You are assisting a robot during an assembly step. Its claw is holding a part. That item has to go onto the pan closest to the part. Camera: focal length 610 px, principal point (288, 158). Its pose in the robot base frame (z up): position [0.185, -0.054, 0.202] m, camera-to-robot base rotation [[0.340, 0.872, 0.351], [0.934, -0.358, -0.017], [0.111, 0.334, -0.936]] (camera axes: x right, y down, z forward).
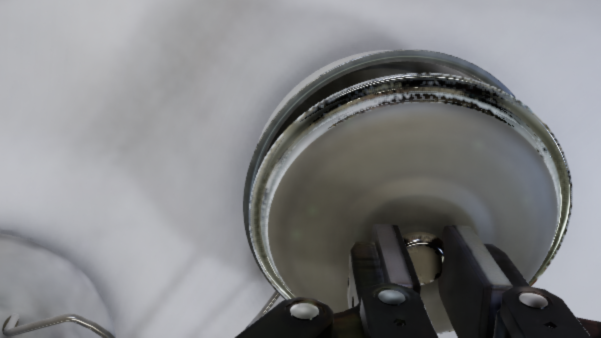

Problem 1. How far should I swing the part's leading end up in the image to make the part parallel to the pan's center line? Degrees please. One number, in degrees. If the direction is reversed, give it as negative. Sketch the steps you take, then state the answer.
Leading end at (407, 221)
20 mm back along its center line: (418, 264)
If it were straight, that would be at (429, 253)
The difference has a component of 11.0 px down in the image
At about 3.29 px/mm, that's 11.0 / 3.29 = 3.3 mm
Its back end leans asin(3.3 / 20) = 9° that way, so its leading end points up in the image
Answer: -9

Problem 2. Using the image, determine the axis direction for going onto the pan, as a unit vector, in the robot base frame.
[0.00, 0.00, -1.00]

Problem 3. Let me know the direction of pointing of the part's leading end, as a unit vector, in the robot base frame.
[-0.11, 0.18, -0.98]

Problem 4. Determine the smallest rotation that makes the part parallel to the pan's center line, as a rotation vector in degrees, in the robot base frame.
[-10, -7, 0]

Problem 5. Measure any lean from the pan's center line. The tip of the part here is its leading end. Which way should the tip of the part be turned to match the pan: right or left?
Left

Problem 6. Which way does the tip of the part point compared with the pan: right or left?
Right
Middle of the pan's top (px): (396, 202)
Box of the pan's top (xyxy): [243, 49, 542, 332]
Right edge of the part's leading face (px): (566, 225)
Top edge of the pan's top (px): (406, 48)
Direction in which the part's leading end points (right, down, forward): [0.02, -0.49, 0.87]
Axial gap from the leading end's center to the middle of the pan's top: 14.1 mm
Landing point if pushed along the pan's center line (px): (394, 202)
